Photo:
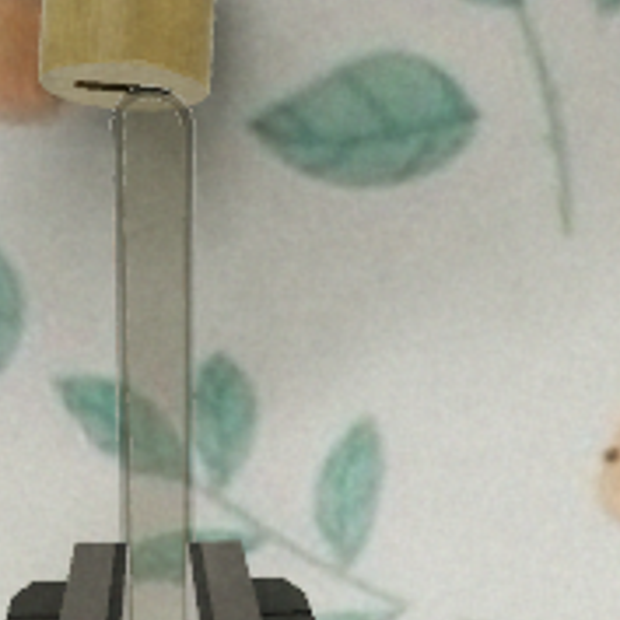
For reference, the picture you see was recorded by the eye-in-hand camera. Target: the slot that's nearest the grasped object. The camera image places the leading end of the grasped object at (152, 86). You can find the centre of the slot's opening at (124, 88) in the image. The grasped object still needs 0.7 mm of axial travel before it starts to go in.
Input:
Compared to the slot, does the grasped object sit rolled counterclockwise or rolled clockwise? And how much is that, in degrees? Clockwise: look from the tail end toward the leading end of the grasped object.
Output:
13.7° clockwise
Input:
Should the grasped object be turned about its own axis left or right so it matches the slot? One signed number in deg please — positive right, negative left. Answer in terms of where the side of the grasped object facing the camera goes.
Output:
-13.7
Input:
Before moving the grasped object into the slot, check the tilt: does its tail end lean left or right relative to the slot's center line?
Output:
Right
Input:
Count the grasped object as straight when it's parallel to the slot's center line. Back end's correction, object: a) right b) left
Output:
b
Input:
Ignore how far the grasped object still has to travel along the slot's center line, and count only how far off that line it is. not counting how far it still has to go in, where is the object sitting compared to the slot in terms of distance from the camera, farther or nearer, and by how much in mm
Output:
nearer, 4.3 mm
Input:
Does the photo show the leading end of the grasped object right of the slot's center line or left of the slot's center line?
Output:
Right
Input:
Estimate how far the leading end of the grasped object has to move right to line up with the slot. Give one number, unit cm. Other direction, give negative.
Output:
-0.37
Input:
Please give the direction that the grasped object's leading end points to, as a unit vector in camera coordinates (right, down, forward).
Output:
[-0.01, -1.00, 0.00]
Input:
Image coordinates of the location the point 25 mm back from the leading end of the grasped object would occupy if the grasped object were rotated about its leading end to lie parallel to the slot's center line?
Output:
(141, 283)
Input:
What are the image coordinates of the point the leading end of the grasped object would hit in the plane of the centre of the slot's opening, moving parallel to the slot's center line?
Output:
(153, 81)
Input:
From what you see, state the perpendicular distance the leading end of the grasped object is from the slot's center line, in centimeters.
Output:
0.57
